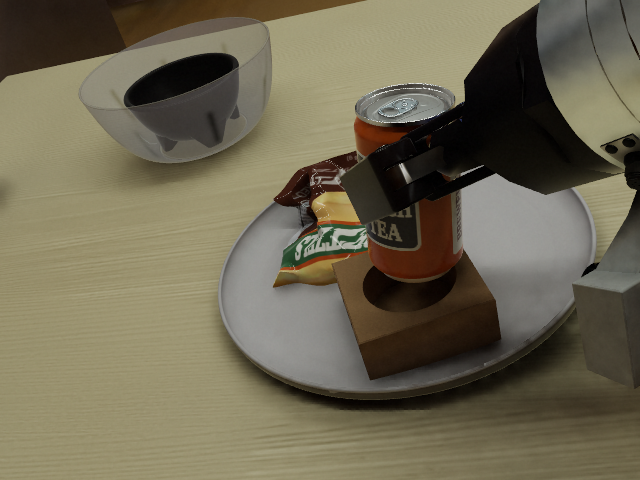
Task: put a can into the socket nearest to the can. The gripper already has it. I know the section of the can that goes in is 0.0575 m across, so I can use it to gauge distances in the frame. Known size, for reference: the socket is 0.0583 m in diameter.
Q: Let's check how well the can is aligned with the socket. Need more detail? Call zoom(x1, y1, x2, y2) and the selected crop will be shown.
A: zoom(250, 90, 580, 420)
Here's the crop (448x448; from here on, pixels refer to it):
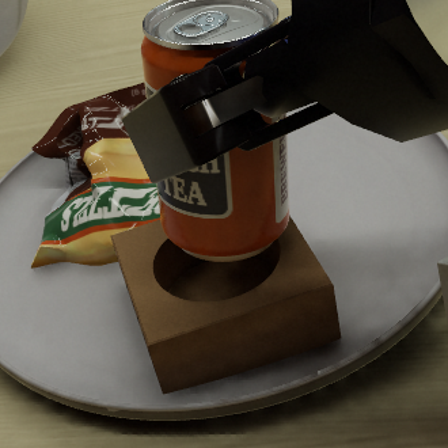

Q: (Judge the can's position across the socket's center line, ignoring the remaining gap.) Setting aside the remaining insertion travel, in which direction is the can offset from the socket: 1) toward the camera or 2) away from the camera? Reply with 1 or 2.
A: 2

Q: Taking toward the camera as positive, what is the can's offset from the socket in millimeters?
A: -8.1 mm

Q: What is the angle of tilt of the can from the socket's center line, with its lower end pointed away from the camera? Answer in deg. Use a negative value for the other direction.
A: -3

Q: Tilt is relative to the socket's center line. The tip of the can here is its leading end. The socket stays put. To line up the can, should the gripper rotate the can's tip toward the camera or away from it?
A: Rotate the tip 3° away from the camera.

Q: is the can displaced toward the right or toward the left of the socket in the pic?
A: toward the right

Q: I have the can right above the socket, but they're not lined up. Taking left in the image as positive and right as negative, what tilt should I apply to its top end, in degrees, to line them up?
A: 7°

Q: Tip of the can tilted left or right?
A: Left
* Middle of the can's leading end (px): [225, 232]
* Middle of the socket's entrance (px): [215, 256]
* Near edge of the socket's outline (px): [225, 299]
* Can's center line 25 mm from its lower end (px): [222, 186]
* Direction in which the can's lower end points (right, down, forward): [0.13, 0.83, 0.54]
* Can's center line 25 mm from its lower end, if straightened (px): [216, 189]
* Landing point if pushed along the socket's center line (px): [228, 242]
